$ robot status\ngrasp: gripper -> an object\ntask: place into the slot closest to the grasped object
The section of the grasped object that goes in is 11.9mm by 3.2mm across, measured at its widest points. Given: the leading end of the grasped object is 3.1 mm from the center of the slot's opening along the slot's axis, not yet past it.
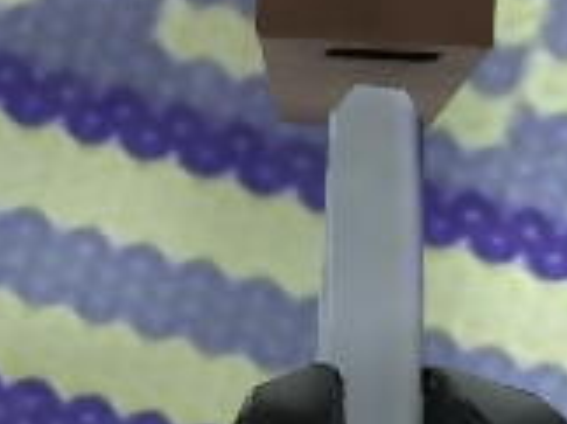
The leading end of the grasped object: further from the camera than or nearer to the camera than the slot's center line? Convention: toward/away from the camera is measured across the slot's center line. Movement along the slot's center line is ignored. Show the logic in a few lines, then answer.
Leading end at (378, 89), slot at (382, 55)
Gap along the axis ≈ 3.1 mm
Pushed straight in, it lands at (379, 62)
Its miss has a component of 7.0 px further from the camera
Scale that way ≈ 2.06 px/mm
Offset = 7.0 / 2.06 = 3.4 mm
Answer: further

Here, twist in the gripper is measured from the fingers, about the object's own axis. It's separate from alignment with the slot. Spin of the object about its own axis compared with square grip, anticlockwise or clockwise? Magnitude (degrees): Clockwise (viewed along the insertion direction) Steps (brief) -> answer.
Across its leading end, its midline runs from (345, 85) to (410, 93)
Square in the fingers, that would run from (344, 87) to (412, 91)
So it's rolled about 11° clockwise
Answer: clockwise, 11 deg

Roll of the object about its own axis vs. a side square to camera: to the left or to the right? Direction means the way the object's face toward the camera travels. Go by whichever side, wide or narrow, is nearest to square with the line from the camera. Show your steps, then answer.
Across its leading end, its midline runs from (345, 85) to (410, 93)
Square to the camera, that would run from (344, 88) to (412, 90)
So it's rolled about 15° to the right
Answer: right

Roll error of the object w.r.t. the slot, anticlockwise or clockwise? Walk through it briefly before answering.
Across its leading end, its midline runs from (345, 85) to (410, 93)
Matched to the slot, that would run from (344, 87) to (412, 90)
So it's rolled about 12° clockwise
Answer: clockwise

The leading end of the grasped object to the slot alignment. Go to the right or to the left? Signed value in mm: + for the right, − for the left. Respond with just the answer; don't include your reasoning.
0.4

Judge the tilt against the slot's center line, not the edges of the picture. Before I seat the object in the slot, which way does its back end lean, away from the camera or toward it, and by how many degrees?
Toward the camera, by 7 degrees.

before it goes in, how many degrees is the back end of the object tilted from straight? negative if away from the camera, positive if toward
+7°
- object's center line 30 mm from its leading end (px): (371, 346)
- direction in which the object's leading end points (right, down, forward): [0.03, -1.00, 0.09]
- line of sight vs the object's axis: 72 deg
